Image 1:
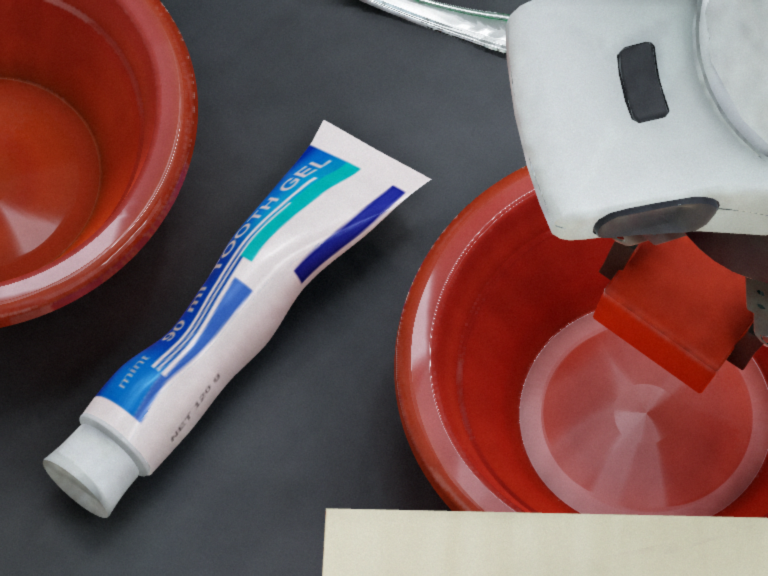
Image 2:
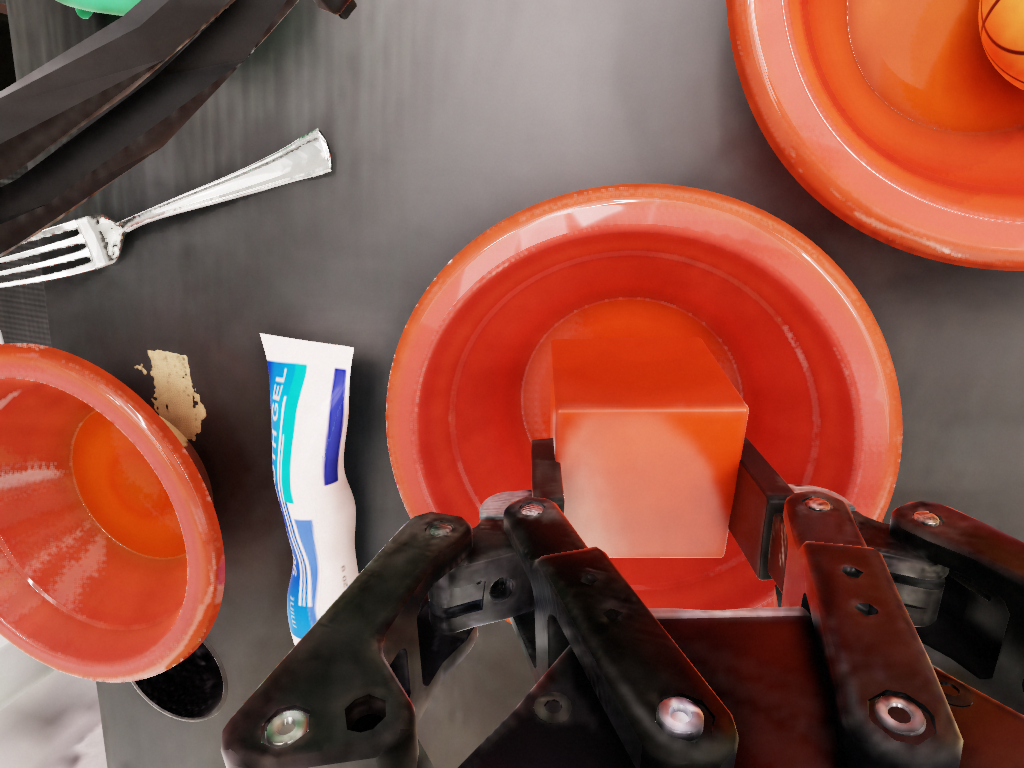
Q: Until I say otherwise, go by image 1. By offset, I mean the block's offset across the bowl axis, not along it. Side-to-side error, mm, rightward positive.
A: 9.7 mm
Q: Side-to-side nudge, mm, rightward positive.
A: -9.7 mm
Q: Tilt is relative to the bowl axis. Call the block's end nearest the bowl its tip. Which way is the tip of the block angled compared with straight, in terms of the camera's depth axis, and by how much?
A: Away from the camera, 15.0°
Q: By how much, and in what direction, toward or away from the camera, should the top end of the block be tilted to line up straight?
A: 15.0° away from the camera
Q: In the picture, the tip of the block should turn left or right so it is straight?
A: right
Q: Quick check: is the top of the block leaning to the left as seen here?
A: No.
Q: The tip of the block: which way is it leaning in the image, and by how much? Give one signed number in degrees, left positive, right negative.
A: 5.2°
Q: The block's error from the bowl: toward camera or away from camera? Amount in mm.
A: Away from camera, 17.0 mm.
